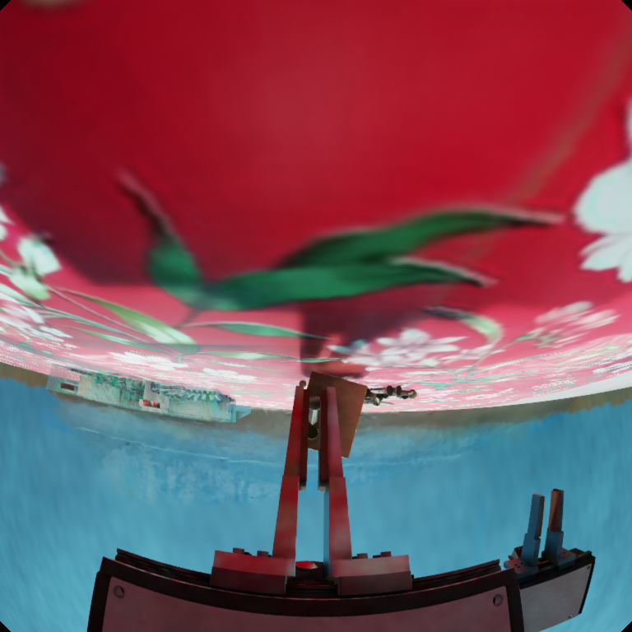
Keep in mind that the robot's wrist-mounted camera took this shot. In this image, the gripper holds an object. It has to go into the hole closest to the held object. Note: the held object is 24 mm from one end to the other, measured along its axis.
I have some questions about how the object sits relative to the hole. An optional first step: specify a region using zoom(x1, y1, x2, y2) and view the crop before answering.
zoom(250, 380, 350, 480)
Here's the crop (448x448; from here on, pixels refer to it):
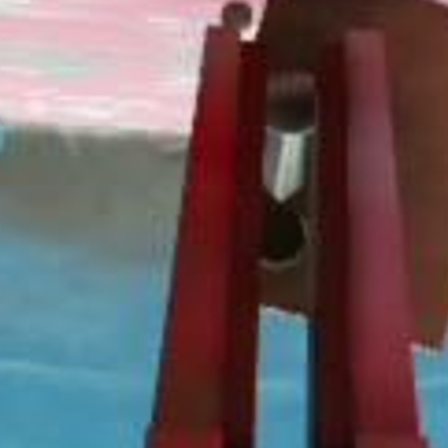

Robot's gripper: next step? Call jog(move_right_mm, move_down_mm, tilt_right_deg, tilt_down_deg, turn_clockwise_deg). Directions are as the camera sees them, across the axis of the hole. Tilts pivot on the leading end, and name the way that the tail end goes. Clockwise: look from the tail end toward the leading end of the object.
jog(-0.3, 4.8, -2, 26, 0)
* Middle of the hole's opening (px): (277, 238)
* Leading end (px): (280, 199)
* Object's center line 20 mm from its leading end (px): (288, 120)
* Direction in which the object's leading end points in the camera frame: [-0.05, 0.73, 0.68]

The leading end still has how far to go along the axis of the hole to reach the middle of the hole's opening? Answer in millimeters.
Hard to tell when looking along the axis: roughly 0 to 6 mm. A look from the side would settle it.
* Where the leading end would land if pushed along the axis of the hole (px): (280, 199)
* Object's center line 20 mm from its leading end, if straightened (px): (281, 200)
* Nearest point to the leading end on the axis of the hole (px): (277, 238)
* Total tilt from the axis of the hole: 27°
